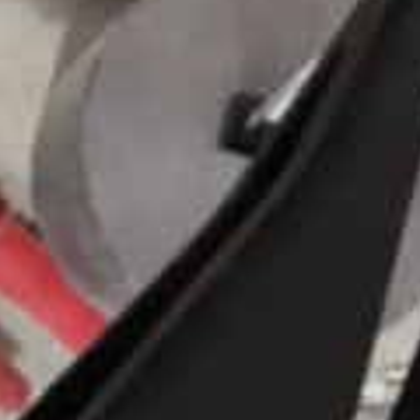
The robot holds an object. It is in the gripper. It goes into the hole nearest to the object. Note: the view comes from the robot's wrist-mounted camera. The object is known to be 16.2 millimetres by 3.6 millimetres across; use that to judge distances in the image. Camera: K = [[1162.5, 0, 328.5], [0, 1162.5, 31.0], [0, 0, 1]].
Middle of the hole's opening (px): (293, 140)
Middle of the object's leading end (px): (295, 139)
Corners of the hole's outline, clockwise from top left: (239, 94), (359, 135), (347, 186), (224, 146)
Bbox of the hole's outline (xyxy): [224, 94, 359, 186]
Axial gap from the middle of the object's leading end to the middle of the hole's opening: 1 mm
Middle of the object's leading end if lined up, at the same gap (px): (295, 140)
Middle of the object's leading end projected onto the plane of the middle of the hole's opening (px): (294, 139)
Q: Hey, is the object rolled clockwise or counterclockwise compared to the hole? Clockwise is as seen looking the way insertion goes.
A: Clockwise
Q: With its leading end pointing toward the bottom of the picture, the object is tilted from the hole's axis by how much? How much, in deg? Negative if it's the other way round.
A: 5
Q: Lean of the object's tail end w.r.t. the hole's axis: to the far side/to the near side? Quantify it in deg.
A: 2° to the near side
